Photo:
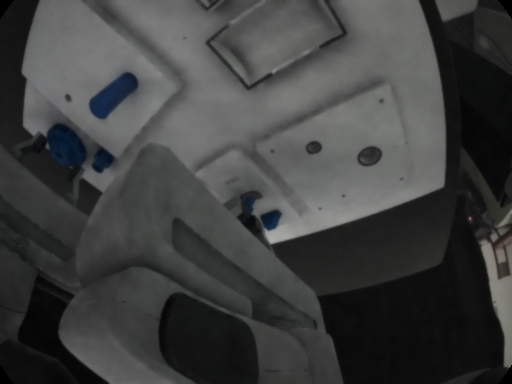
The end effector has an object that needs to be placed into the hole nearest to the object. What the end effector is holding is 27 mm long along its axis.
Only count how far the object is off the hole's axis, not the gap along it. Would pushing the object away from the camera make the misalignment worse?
Yes

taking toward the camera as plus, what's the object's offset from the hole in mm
-2.5 mm

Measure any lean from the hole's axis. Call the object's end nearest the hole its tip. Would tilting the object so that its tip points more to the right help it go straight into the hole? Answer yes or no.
no

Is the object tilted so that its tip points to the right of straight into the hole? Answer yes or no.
yes

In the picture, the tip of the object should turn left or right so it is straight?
left

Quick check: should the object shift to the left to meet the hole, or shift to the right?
It should shift to the right.
